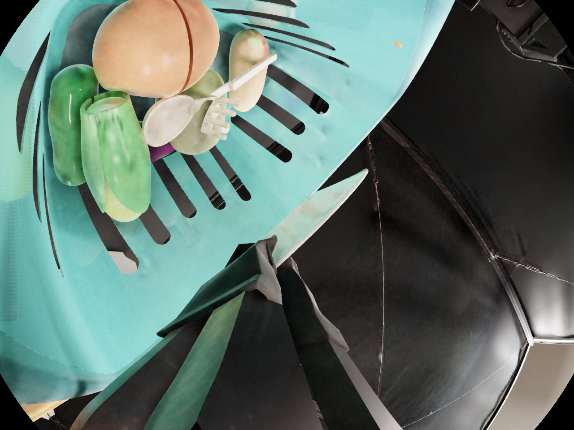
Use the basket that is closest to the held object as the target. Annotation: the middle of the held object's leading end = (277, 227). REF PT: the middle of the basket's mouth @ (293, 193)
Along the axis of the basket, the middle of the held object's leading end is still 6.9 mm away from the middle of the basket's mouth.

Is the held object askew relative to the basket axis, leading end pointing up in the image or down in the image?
up
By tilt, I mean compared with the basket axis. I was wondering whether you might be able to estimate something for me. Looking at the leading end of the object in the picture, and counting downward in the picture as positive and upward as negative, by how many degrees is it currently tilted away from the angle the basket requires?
-3°
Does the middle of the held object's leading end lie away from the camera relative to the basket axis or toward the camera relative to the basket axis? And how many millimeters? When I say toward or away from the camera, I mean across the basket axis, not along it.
Hard to tell from this view: probably between 24.0 mm toward and 4.0 mm toward. A closer look or another angle would help.
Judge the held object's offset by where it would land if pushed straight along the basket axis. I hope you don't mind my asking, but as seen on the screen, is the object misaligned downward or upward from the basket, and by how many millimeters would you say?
Downward, 17.9 mm
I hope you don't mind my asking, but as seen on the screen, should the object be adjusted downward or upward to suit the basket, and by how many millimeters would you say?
Upward, 17.9 mm
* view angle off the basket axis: 85°
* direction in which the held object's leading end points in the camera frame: [-0.68, -0.73, 0.04]
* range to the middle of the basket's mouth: 12.1 cm
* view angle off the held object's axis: 88°
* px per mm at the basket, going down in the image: 1.9
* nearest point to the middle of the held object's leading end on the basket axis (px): (302, 202)
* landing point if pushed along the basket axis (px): (267, 217)
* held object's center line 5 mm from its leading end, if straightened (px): (285, 234)
